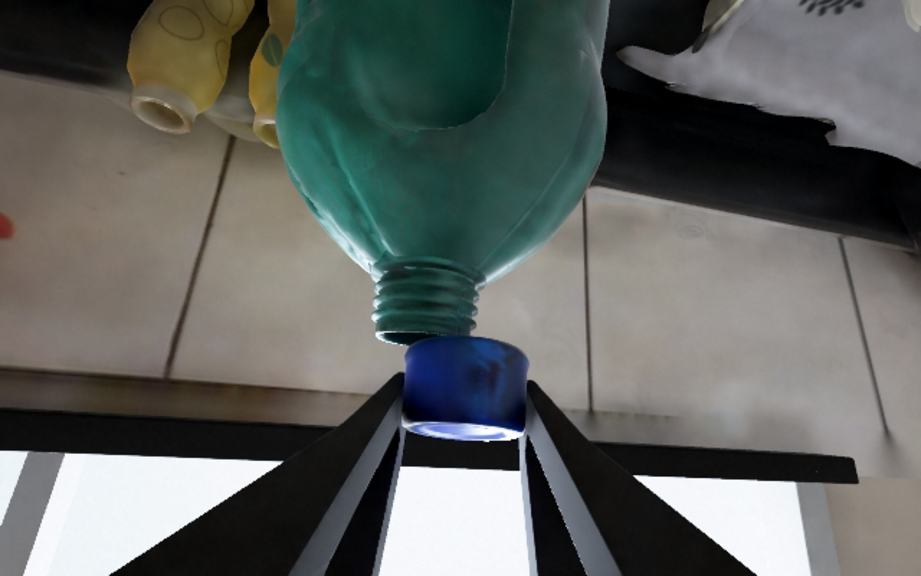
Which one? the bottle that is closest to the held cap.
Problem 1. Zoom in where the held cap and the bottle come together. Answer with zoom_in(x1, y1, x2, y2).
zoom_in(310, 240, 630, 560)
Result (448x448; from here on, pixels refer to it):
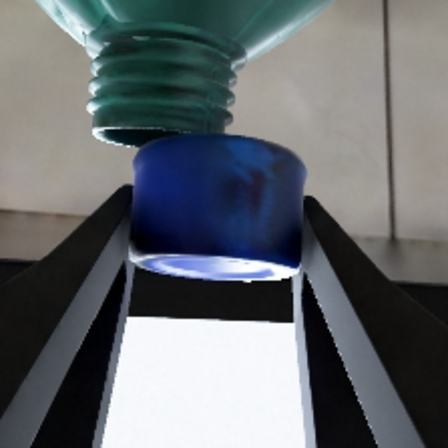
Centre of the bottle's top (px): (157, 140)
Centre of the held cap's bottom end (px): (220, 163)
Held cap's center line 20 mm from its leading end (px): (213, 267)
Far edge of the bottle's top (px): (160, 150)
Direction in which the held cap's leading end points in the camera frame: [0.06, -0.88, 0.46]
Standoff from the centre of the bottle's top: 3.9 mm
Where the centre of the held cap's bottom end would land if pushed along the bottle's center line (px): (221, 144)
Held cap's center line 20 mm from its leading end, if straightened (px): (213, 268)
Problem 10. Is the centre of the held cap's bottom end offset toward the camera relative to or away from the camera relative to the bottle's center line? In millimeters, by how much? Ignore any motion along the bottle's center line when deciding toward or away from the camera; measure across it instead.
Can't tell exactly from this view: probably between 4.0 mm toward and 6.0 mm away. A closer look or another angle would help.
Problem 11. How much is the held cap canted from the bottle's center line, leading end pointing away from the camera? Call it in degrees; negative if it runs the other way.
10.2
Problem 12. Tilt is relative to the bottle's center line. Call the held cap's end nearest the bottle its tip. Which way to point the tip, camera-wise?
Toward the camera.
